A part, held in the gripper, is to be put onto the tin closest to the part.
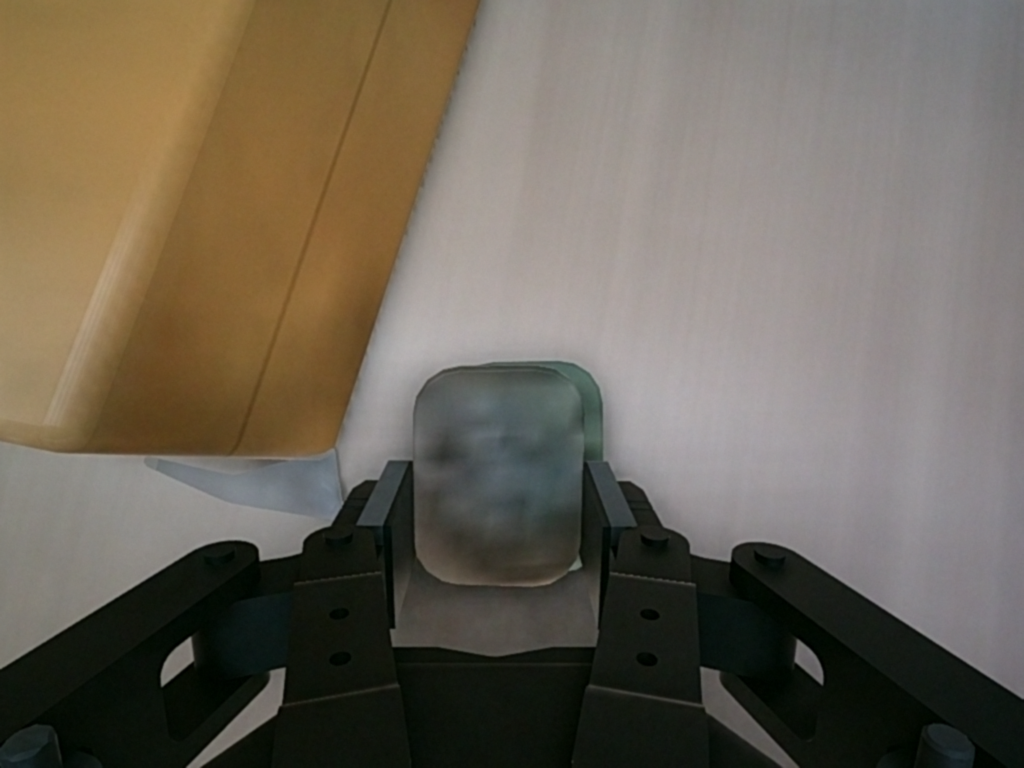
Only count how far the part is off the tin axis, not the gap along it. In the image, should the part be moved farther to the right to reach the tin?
Yes
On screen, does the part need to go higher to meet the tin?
Yes
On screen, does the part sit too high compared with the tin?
No
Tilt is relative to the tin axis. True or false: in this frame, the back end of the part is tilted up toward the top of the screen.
False
